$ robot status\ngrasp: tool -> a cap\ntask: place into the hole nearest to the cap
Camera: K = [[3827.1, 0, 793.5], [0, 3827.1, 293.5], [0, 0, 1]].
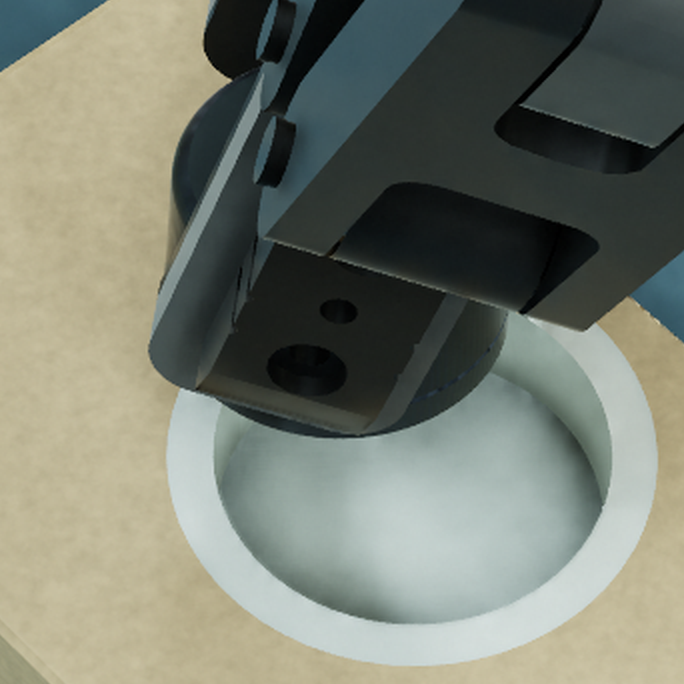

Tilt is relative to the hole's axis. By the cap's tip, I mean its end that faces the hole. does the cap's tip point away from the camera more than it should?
no
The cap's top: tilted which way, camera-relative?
Away from the camera.
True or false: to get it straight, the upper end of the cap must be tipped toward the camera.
True
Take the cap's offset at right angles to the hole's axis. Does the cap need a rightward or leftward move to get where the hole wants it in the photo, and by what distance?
Rightward, 7 mm
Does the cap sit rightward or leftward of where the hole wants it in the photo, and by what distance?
Leftward, 7 mm
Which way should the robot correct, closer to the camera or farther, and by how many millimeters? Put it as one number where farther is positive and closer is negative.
-13 mm
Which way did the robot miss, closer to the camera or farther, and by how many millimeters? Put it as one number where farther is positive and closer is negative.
+13 mm
